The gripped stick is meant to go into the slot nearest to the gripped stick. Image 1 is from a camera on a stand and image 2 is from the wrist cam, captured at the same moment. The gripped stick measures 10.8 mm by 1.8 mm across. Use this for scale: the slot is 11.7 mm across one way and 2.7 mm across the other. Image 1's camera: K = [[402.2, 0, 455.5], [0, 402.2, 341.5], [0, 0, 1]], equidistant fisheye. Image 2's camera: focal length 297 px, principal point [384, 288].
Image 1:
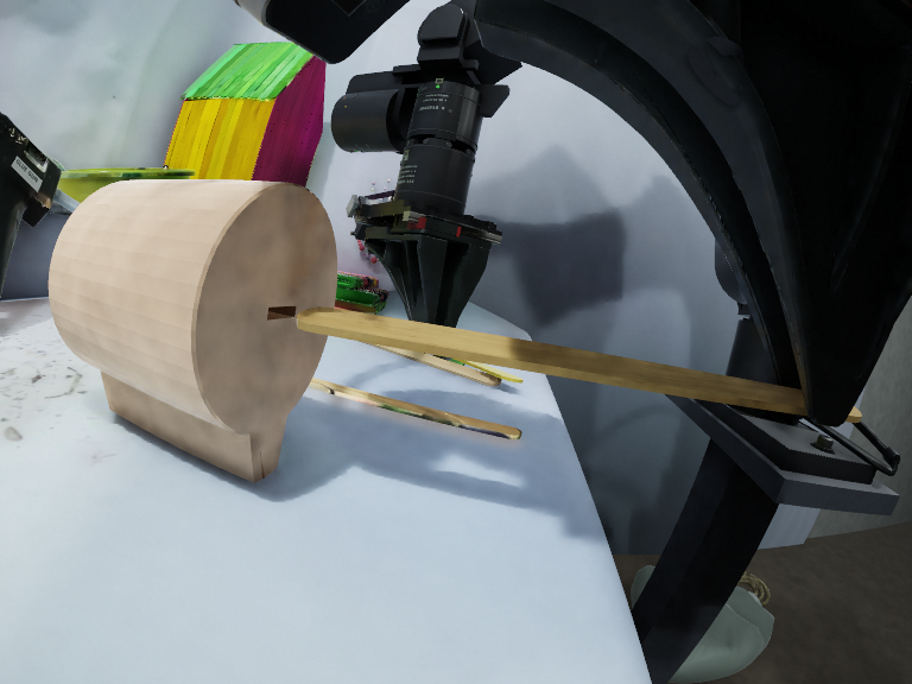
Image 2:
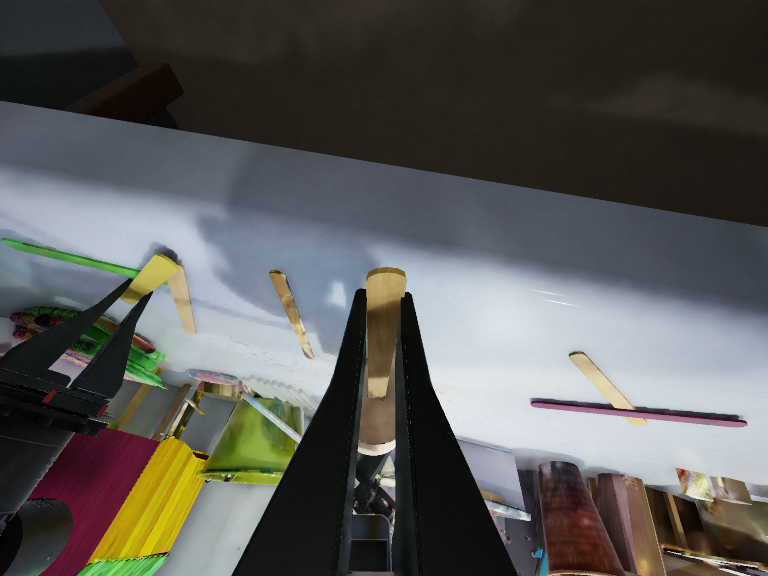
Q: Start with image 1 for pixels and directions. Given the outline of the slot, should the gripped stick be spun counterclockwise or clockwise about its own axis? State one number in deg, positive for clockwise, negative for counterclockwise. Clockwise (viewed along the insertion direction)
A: 15.3
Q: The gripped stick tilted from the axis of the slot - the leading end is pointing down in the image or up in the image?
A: Down
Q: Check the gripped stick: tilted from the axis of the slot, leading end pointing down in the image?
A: Yes
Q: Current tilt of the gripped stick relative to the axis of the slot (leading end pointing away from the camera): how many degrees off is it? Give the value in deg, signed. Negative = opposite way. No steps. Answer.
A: 0.4
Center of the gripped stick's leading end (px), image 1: [300, 315]
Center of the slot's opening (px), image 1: [282, 312]
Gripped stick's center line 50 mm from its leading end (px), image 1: [536, 356]
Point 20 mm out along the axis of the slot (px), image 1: [363, 331]
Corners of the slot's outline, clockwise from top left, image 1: [268, 307], [296, 305], [294, 317], [267, 320]
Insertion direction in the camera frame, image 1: [-0.97, -0.21, 0.11]
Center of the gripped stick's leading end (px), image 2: [376, 395]
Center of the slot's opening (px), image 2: [376, 396]
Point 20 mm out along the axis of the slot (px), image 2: [377, 388]
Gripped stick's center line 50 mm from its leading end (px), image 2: [378, 372]
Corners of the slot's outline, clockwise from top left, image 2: [368, 392], [385, 397], [384, 401], [367, 396]
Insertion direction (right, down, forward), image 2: [-0.05, 0.57, 0.82]
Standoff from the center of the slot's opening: 0.0051 m
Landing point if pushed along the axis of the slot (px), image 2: [376, 397]
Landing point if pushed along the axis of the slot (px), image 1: [281, 311]
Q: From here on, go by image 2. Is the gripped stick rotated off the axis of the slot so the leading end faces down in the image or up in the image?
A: Up
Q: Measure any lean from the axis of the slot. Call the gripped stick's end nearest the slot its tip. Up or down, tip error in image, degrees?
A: Up 2.5°
